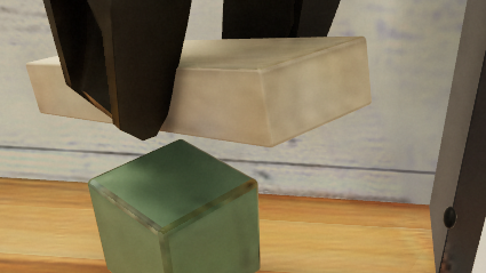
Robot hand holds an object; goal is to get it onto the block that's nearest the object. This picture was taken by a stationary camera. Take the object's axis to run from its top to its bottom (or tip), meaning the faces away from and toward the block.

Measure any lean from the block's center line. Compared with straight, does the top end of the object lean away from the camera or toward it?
away

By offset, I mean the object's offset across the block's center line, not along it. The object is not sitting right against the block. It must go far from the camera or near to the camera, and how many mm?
Near to the camera, by 10.3 mm.

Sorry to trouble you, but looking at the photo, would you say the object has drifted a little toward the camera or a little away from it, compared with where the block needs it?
away

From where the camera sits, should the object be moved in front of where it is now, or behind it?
in front

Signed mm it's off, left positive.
-3.9 mm

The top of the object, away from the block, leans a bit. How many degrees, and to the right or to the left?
5° to the left

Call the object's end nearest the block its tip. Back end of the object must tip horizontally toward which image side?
Right

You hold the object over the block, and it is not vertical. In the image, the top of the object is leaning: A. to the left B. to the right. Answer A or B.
A
